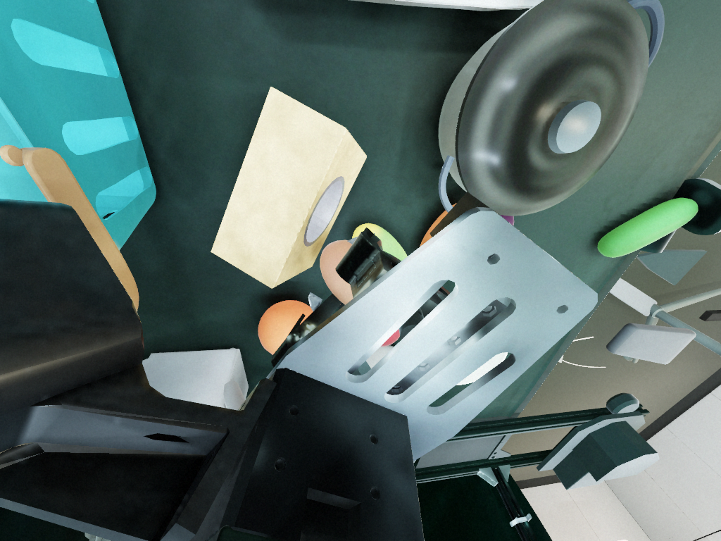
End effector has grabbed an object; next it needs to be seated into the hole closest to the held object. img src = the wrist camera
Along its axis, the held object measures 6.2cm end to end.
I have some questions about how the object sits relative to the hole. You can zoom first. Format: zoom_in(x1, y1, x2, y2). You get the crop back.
zoom_in(200, 130, 400, 330)
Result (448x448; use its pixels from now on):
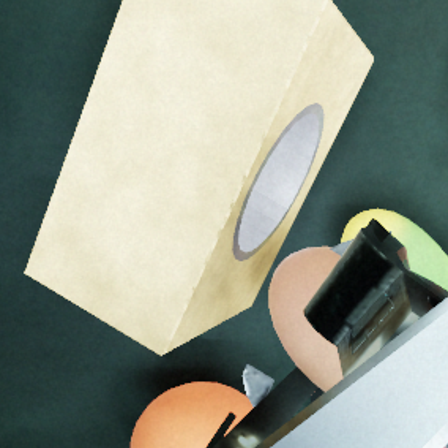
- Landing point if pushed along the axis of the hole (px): (253, 248)
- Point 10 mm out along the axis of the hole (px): (310, 202)
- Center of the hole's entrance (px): (280, 185)
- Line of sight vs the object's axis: 74°
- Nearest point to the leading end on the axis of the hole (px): (309, 202)
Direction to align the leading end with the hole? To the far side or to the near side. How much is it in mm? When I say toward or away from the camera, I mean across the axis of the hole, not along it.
Near side, 8 mm
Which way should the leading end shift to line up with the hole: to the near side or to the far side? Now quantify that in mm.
Near side, 8 mm
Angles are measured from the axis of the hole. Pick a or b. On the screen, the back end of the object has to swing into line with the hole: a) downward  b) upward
b
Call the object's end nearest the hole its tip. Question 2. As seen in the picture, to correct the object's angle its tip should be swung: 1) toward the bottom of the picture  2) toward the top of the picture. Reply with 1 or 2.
1
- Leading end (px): (281, 264)
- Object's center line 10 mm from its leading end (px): (305, 285)
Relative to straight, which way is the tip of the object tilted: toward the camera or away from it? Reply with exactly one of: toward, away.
away
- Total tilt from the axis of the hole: 11°
